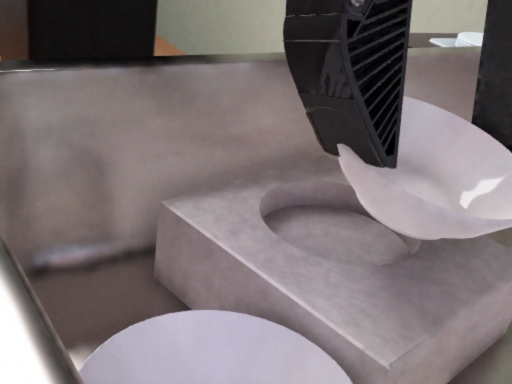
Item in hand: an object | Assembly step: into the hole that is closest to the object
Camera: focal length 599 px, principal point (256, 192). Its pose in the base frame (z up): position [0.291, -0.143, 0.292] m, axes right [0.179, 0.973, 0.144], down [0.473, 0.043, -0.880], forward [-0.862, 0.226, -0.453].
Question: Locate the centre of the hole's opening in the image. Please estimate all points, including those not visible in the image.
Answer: (339, 218)
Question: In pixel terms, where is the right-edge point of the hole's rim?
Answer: (421, 240)
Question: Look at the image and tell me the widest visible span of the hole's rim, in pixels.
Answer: 166
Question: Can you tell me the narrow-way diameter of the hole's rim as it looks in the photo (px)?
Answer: 77
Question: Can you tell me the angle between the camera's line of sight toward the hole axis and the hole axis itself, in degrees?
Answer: 62.2
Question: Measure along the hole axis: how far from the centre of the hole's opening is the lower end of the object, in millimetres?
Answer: 9 mm
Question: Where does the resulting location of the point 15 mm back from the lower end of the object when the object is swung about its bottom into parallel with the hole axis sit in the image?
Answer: (414, 165)
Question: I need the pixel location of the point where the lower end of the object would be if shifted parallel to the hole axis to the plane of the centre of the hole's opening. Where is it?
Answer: (397, 226)
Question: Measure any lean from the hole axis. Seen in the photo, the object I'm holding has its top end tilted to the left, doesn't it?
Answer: No
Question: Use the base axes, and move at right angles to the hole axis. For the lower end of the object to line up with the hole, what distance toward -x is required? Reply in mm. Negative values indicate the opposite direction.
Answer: +5
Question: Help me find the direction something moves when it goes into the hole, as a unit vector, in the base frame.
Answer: [0.00, 0.00, -1.00]
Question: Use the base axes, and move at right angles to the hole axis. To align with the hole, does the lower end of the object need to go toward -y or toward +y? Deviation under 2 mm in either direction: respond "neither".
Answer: -y
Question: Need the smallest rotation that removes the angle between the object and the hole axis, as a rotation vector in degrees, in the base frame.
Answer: [7, -10, 0]
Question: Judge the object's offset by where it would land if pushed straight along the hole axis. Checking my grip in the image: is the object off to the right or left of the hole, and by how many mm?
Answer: Right, 20 mm
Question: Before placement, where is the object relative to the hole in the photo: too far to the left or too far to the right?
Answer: It's too far to the right.
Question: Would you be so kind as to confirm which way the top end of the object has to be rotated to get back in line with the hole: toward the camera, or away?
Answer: Away
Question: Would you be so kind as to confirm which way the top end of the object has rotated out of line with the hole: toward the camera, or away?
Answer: Toward
